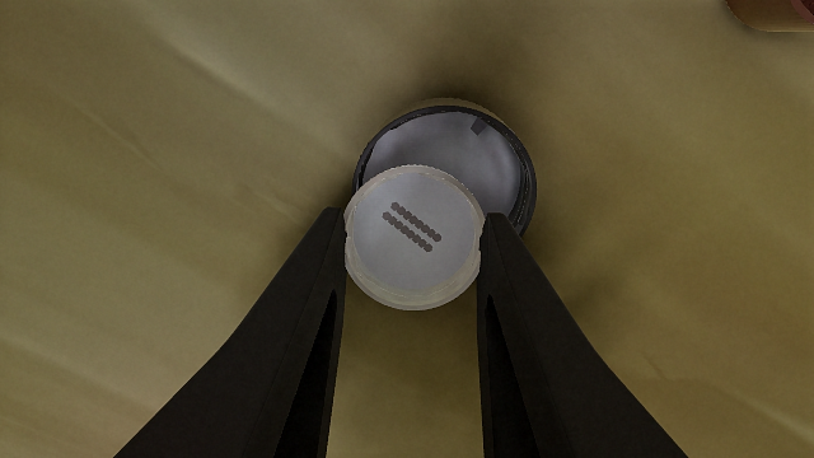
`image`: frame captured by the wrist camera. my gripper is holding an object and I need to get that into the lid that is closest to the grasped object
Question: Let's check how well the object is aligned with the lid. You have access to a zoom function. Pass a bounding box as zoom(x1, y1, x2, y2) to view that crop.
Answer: zoom(250, 0, 700, 450)
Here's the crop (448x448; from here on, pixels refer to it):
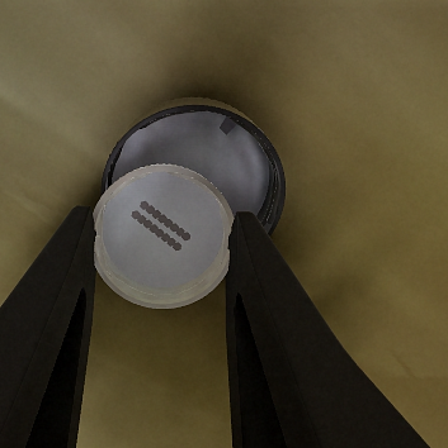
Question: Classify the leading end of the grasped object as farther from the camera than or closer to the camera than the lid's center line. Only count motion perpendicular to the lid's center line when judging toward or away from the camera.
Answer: farther
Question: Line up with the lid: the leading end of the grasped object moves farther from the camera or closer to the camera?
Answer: closer
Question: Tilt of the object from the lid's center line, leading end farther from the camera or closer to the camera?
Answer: farther
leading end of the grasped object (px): [162, 229]
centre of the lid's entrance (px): [191, 199]
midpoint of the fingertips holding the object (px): [162, 226]
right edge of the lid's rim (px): [281, 198]
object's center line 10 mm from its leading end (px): [162, 239]
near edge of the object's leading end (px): [160, 163]
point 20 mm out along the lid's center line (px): [196, 239]
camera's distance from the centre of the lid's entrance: 9.2 cm
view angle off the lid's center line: 22°
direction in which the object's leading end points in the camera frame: [0.02, -0.20, 0.98]
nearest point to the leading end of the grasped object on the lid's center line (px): [192, 207]
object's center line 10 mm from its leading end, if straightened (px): [161, 250]
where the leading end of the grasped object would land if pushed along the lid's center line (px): [163, 220]
